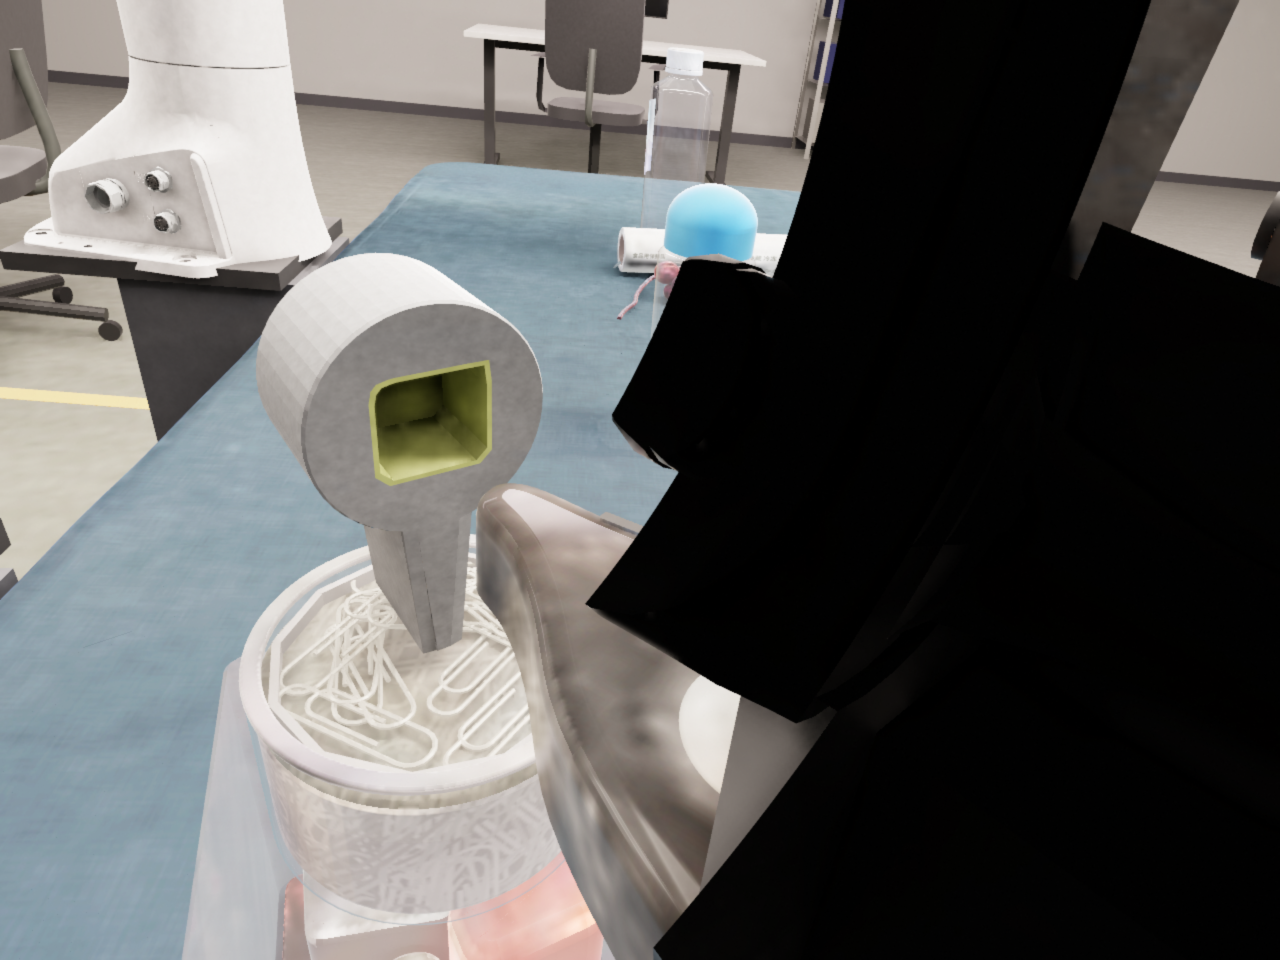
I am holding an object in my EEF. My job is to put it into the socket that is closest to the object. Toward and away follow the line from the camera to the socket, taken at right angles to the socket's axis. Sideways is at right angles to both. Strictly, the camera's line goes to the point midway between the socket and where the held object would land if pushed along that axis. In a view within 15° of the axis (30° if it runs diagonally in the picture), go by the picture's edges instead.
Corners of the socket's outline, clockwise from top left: (372, 385), (486, 364), (487, 457), (381, 483)
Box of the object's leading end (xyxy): [469, 477, 515, 576]
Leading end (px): (493, 529)
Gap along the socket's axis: 28.7 mm
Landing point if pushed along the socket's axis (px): (395, 421)
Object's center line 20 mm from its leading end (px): (603, 624)
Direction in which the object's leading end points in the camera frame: [-0.65, -0.42, 0.63]
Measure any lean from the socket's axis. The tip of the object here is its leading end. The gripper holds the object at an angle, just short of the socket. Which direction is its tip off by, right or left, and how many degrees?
Left, 5 degrees
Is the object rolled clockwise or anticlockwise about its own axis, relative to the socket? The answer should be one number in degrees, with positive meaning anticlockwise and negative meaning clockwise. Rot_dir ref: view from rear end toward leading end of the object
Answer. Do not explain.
-1
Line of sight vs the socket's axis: 35°
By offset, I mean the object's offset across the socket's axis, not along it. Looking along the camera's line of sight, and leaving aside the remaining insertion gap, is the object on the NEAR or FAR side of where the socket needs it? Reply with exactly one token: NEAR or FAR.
NEAR
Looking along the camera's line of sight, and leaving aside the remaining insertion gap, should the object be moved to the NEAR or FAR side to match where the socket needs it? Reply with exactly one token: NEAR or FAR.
FAR
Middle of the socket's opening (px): (434, 424)
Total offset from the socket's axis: 5.8 mm
